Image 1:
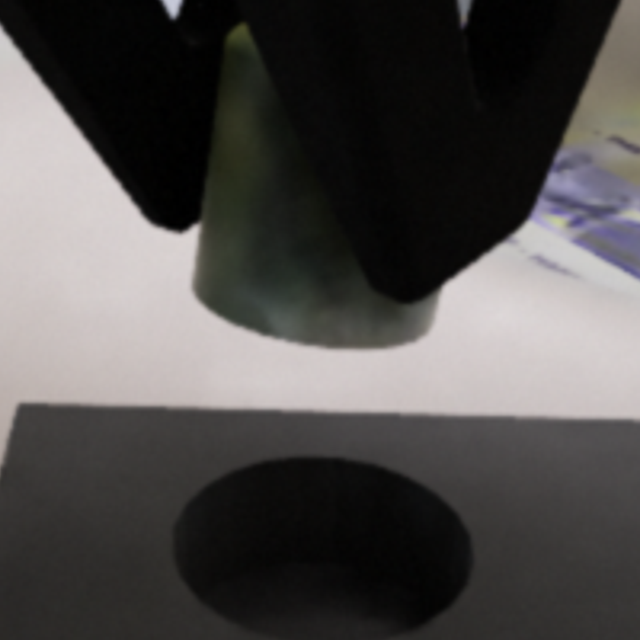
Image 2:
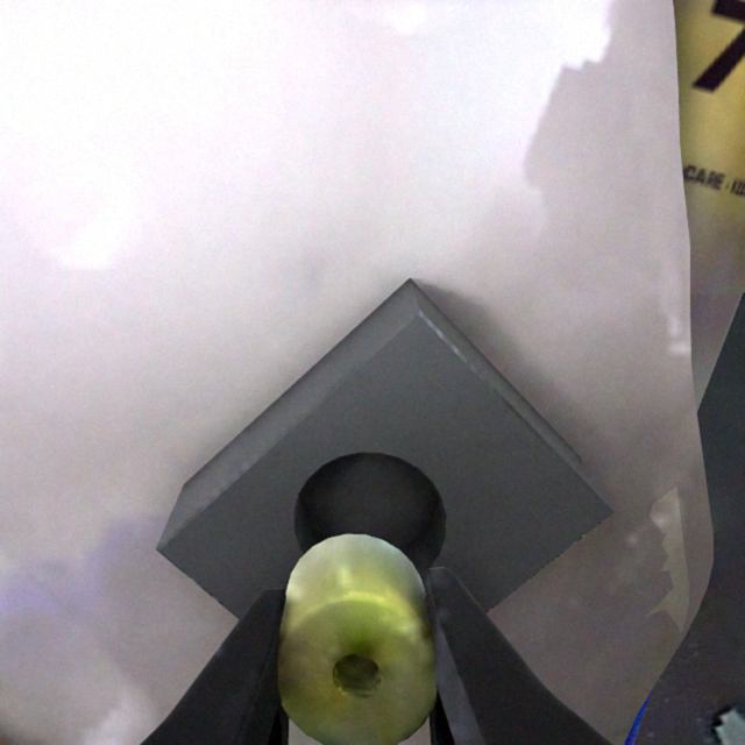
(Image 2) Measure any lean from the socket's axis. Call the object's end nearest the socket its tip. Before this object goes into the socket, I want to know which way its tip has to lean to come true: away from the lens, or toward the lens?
Toward the lens
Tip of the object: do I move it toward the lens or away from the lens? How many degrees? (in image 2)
Toward the lens, 12.1°
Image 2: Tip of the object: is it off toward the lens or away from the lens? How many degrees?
Away from the lens, 12.1°
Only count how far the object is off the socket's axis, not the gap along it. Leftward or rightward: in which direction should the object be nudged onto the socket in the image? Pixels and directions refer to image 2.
Rightward
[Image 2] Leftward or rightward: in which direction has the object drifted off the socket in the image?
Leftward
